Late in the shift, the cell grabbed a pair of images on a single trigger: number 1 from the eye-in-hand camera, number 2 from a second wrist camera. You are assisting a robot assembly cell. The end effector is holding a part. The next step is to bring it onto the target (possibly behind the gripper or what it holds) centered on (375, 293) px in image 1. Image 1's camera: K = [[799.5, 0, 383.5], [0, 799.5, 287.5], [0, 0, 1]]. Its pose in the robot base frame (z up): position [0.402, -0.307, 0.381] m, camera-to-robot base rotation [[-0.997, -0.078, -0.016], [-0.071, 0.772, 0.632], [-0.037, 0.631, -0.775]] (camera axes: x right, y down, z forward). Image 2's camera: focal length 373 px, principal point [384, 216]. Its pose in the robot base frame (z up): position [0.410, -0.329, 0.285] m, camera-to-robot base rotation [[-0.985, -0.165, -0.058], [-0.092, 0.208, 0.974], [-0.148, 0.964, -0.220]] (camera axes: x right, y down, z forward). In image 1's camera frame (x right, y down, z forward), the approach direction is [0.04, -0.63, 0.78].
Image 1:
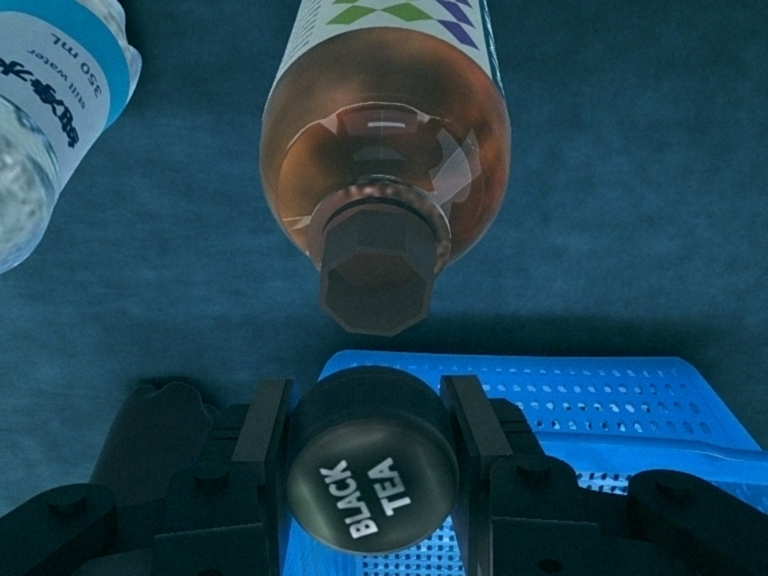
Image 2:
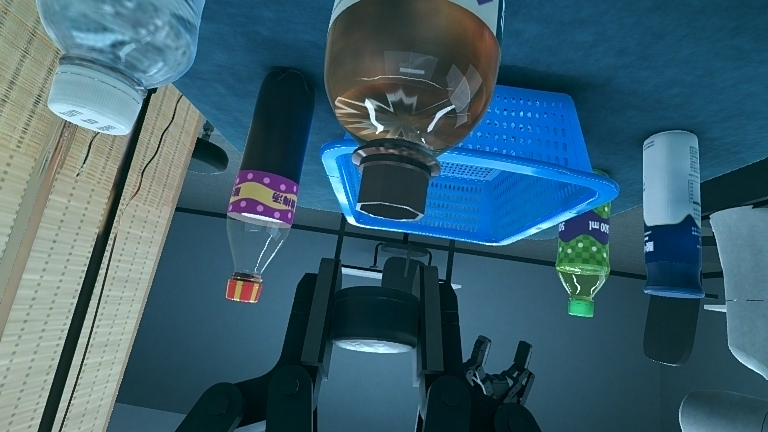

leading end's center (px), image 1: [370, 435]
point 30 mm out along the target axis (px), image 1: [367, 402]
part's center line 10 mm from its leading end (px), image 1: [371, 468]
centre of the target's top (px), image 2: [388, 212]
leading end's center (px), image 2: [376, 298]
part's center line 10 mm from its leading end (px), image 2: [374, 327]
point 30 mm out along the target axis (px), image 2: [375, 299]
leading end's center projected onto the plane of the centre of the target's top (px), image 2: [388, 218]
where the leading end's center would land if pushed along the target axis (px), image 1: [377, 327]
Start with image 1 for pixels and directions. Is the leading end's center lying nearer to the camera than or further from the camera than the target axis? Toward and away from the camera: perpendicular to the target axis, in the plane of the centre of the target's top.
further
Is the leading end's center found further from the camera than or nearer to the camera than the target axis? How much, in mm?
9.4 mm further
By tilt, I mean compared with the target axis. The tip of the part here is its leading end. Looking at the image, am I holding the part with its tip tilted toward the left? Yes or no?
Yes
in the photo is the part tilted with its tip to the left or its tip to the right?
left
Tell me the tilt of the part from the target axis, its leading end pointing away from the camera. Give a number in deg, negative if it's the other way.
15.5
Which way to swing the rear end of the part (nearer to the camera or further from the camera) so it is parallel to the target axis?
further
